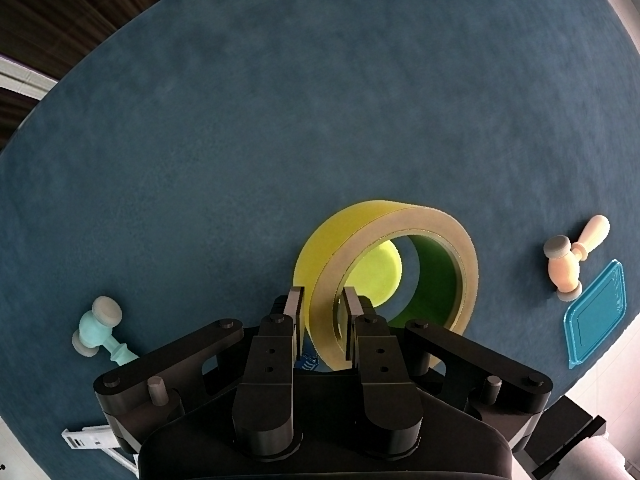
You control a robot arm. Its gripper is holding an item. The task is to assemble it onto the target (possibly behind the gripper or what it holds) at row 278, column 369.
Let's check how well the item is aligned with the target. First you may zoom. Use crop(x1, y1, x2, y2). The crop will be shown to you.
crop(210, 150, 480, 420)
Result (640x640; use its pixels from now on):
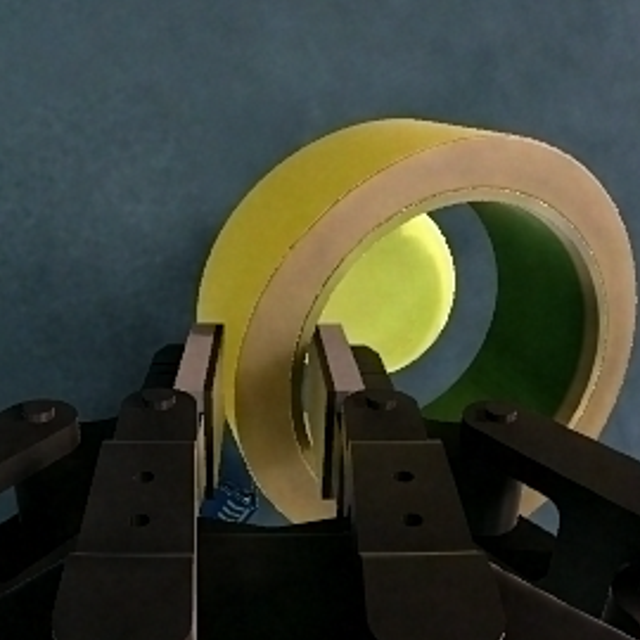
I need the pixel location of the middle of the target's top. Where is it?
(377, 304)
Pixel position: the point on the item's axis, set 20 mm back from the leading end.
(411, 325)
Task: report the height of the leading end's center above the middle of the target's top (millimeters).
11
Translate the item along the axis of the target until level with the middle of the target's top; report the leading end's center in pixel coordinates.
(374, 293)
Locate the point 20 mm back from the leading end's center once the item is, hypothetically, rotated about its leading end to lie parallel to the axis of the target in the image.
(397, 320)
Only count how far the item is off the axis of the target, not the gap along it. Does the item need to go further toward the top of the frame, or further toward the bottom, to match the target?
Further toward the bottom
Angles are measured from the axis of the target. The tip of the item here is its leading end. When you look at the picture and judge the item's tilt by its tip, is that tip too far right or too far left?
The tip is too far left.
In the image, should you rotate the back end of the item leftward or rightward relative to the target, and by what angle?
Leftward, 11°
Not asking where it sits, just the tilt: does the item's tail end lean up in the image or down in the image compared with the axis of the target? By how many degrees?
5° down
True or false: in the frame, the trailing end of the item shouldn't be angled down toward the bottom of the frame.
True
